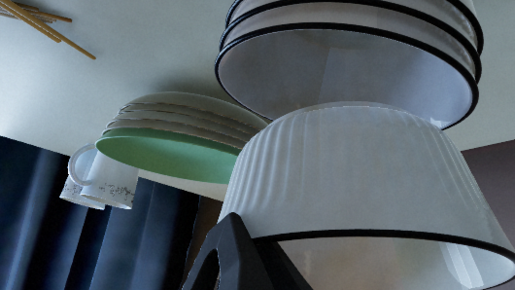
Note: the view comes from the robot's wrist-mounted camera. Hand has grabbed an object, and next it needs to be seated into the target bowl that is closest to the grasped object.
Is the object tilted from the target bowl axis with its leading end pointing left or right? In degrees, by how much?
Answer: 12° left
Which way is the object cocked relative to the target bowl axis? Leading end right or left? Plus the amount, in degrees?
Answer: 12° left
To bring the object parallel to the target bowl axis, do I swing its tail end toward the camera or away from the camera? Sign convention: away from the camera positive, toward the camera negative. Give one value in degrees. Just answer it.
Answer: 9
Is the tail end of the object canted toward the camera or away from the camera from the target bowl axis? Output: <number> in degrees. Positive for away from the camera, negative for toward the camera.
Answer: -9
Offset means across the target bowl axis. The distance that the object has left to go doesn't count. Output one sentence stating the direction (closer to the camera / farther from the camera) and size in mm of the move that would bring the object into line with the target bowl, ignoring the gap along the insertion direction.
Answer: Move it 2 mm closer to the camera.
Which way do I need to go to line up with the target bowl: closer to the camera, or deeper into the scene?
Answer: Closer to the camera.
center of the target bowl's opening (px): x=334, y=95
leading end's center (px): x=338, y=144
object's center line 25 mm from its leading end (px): x=342, y=197
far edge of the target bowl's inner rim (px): x=328, y=134
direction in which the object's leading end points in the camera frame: [0.06, -0.89, 0.46]
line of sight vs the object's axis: 63°
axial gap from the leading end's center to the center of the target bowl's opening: 22 mm
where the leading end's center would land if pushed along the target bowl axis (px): x=346, y=99
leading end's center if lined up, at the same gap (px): x=326, y=140
